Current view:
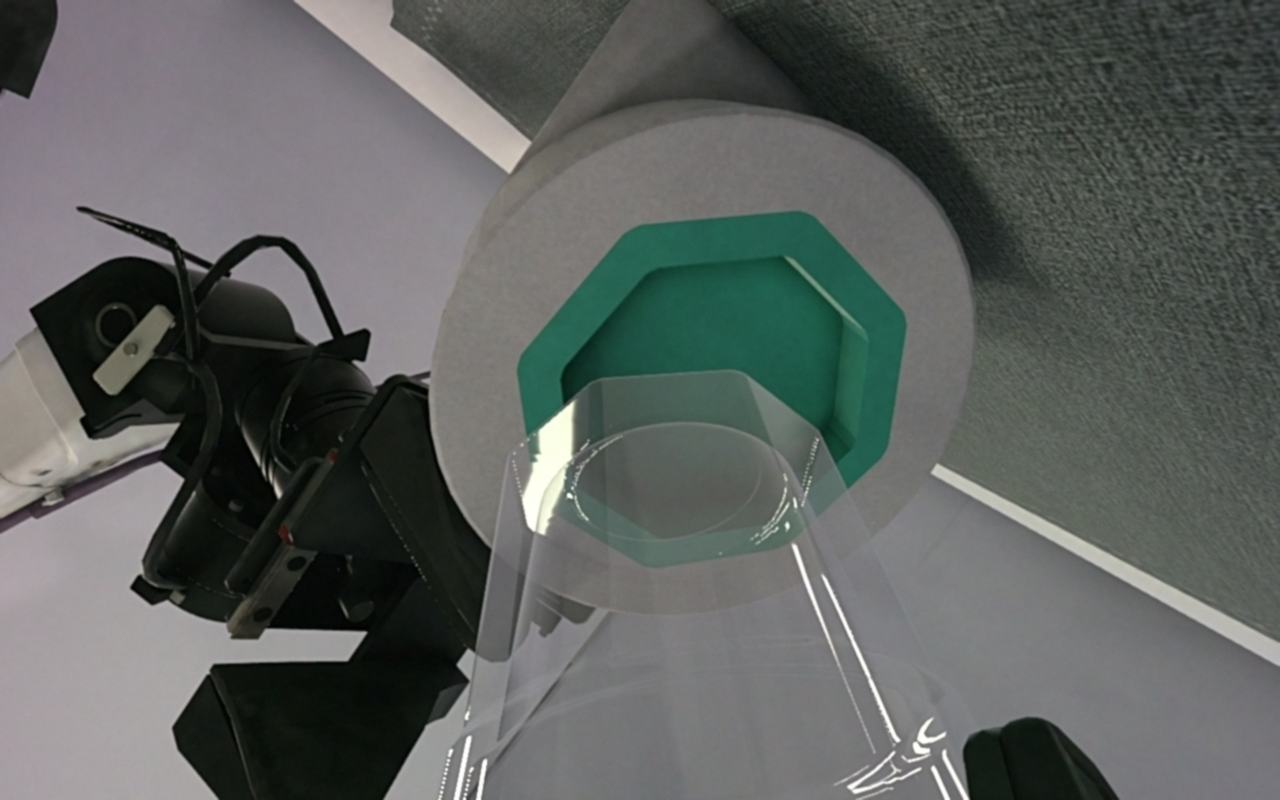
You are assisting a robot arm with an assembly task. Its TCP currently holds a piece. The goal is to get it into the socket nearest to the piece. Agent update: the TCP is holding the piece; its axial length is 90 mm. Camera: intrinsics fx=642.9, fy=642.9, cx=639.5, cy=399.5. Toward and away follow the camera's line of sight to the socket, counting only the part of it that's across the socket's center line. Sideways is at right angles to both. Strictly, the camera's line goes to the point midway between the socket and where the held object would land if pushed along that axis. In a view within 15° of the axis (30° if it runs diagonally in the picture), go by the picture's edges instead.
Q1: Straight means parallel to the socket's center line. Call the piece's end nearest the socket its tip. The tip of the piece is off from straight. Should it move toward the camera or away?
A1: away
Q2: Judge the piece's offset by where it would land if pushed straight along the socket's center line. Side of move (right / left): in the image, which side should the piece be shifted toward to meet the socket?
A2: Right
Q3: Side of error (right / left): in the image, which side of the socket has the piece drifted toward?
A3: Left
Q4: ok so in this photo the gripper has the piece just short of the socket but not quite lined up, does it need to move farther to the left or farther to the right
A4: farther to the right
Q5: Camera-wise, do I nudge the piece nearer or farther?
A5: nearer
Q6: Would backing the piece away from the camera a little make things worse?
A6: Yes
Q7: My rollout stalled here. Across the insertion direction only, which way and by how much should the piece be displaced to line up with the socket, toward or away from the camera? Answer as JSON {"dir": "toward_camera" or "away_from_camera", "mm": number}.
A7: {"dir": "toward_camera", "mm": 2.6}
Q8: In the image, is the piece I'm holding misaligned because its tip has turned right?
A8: Yes
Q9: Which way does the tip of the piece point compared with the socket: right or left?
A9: Right
